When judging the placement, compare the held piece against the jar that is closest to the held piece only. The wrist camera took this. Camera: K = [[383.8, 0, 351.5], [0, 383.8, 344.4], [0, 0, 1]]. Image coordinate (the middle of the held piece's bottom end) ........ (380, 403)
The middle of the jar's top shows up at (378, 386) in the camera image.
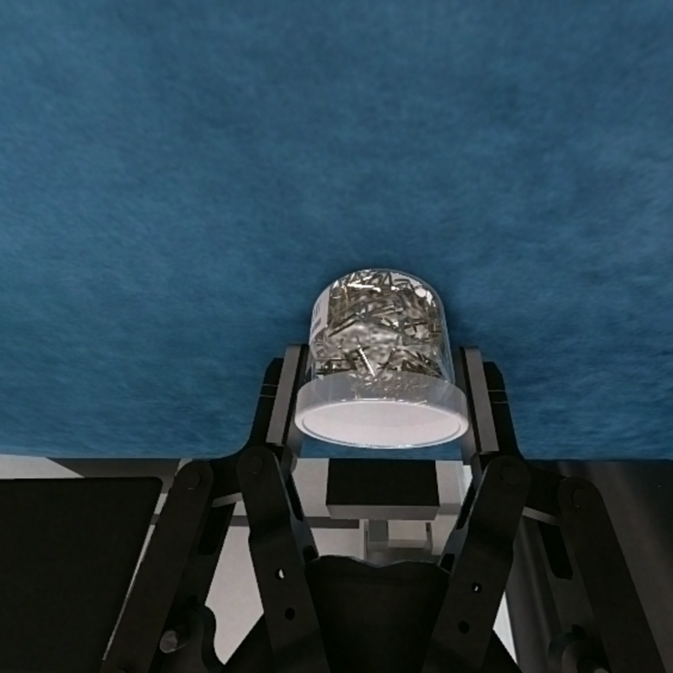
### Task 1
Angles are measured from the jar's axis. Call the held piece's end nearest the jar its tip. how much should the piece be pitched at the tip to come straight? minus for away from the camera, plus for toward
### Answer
-10°

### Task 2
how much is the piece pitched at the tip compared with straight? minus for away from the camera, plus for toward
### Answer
+10°

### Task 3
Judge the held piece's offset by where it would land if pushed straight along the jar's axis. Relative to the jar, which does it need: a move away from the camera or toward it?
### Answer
away

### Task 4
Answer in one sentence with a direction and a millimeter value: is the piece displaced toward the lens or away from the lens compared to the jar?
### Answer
It is displaced 3 mm toward the lens.

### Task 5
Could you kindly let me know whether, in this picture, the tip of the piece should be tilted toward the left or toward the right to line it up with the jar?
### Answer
The tip should be tilted toward the left.
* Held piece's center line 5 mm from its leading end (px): (380, 417)
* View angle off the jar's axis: 58 degrees
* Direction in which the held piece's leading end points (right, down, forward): [0.05, -0.88, 0.47]
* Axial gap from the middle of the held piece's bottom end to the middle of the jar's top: 9 mm
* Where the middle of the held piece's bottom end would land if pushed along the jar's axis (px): (380, 382)
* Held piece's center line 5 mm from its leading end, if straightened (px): (380, 416)
